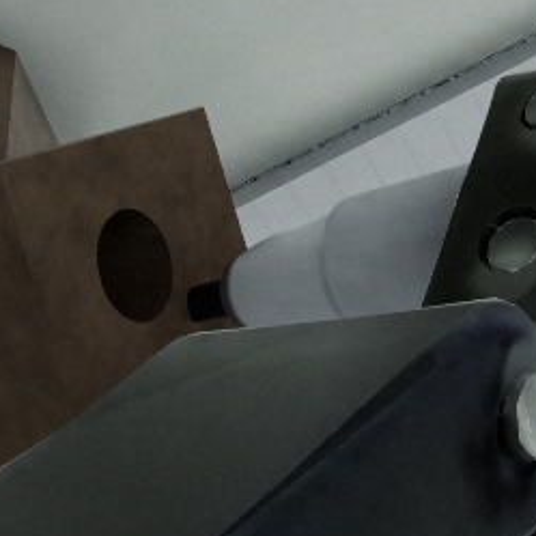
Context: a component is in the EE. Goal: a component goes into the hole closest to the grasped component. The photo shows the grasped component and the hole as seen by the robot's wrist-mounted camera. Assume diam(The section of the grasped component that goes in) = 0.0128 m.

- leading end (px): (190, 305)
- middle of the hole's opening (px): (136, 264)
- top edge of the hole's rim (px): (124, 208)
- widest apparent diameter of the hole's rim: 115 px
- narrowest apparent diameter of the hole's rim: 73 px
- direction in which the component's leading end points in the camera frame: [-0.84, 0.28, 0.48]
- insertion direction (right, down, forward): [-0.88, 0.27, 0.38]
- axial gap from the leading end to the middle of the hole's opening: 0.9 mm
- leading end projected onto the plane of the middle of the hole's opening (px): (184, 307)
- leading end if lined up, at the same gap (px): (142, 263)
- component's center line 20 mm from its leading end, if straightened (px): (325, 273)
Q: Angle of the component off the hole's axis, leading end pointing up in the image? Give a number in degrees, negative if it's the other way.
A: 0
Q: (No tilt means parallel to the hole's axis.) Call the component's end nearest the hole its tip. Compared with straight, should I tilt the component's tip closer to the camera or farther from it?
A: Closer to the camera.
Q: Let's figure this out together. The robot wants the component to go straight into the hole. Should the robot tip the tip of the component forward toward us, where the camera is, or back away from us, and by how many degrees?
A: Forward toward us, 6 degrees.
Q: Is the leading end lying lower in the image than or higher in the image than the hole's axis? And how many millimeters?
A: 6.4 mm lower
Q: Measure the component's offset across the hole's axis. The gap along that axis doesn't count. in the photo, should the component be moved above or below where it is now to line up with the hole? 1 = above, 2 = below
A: 1
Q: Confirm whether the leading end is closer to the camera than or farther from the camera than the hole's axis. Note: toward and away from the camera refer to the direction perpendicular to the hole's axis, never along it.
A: farther
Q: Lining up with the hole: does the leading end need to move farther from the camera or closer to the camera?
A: closer
